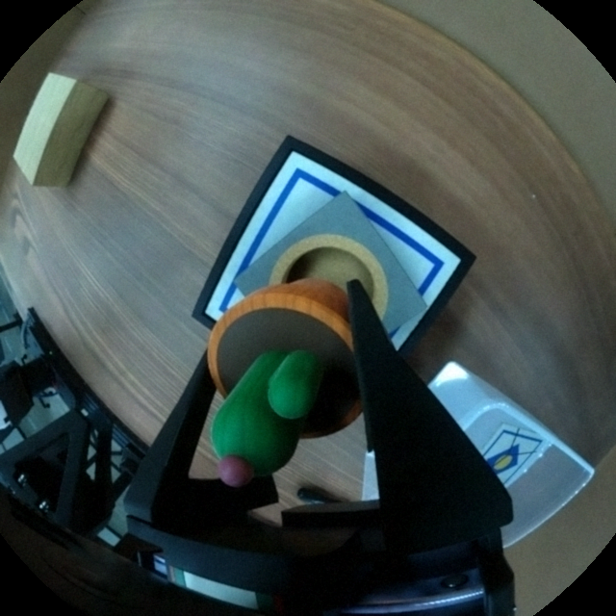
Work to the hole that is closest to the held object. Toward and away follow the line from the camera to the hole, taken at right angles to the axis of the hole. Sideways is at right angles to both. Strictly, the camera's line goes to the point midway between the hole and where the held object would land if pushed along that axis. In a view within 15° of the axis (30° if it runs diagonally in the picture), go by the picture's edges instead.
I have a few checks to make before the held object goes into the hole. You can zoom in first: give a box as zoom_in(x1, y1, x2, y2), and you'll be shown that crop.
zoom_in(90, 170, 420, 500)
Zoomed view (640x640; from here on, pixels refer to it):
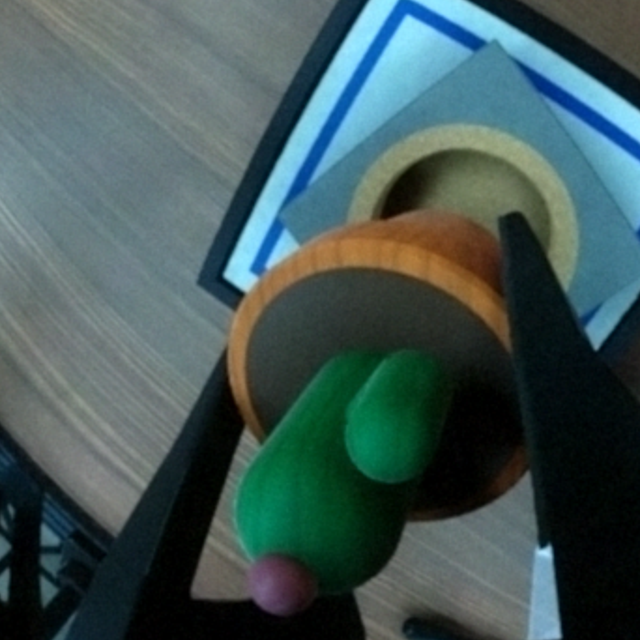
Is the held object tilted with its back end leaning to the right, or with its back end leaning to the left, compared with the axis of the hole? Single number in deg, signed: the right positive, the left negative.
-1
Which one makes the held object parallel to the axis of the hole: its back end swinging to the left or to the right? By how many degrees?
1° right
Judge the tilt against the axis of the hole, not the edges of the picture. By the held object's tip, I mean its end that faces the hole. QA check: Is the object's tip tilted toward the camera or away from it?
The tip is tilted 5° toward the camera.
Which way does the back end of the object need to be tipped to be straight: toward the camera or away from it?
The back end needs to be tipped toward the camera.
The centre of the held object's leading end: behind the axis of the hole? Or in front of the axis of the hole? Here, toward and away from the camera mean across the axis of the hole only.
Behind
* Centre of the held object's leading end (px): (434, 290)
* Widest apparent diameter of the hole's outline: 188 px
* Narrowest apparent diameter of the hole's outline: 182 px
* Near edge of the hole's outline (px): (497, 155)
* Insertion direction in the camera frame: [0.15, -0.25, 0.96]
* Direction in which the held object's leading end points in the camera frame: [0.20, -0.31, 0.93]
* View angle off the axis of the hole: 12°
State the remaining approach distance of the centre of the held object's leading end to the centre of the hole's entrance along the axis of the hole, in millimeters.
Unclear when looking along the axis: probably 0 to 11 mm. A look from the side would settle it.
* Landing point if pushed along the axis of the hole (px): (437, 285)
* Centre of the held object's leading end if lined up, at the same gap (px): (458, 247)
